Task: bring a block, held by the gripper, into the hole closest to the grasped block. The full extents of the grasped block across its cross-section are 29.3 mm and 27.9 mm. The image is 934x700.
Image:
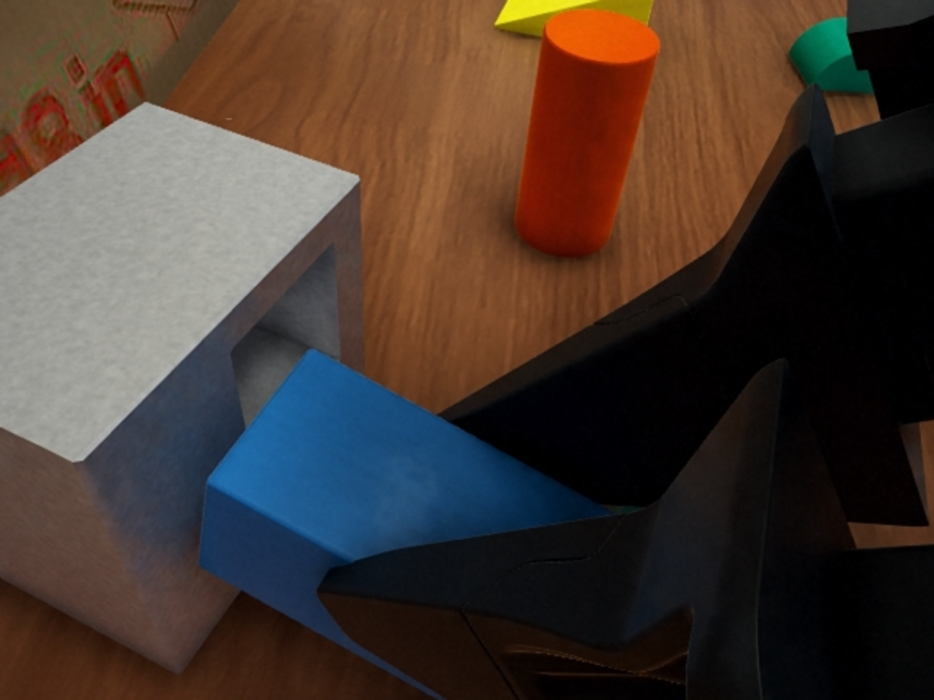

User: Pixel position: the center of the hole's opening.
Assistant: (293,356)
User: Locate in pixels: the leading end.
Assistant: (251,456)
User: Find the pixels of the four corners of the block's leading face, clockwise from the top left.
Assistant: (310,344), (286,439), (195,566), (203,480)
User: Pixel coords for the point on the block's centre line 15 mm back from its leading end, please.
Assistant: (334,502)
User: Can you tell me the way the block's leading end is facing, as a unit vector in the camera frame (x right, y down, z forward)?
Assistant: [-0.88, -0.48, 0.03]
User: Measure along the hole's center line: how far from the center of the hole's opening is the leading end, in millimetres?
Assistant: 5.0 mm
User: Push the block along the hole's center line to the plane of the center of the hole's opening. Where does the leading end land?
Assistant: (225,444)
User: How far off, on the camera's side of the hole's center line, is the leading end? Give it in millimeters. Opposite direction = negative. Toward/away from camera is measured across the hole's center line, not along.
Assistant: 9.0
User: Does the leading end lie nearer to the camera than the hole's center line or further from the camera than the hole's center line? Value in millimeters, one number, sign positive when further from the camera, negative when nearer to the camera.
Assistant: -9.0
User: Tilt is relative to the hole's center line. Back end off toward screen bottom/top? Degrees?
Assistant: Toward screen bottom, 5°
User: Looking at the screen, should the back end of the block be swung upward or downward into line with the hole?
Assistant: upward
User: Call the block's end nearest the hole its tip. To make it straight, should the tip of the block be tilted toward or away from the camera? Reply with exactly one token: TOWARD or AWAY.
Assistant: AWAY
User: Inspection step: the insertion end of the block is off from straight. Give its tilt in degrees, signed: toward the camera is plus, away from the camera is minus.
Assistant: 13°
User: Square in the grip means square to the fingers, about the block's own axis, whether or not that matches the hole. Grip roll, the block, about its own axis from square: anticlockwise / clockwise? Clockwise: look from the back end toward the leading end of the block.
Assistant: Anticlockwise
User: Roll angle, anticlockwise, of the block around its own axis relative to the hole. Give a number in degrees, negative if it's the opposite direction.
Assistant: -1
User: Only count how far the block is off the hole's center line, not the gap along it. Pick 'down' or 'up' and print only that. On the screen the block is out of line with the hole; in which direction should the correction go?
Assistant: up
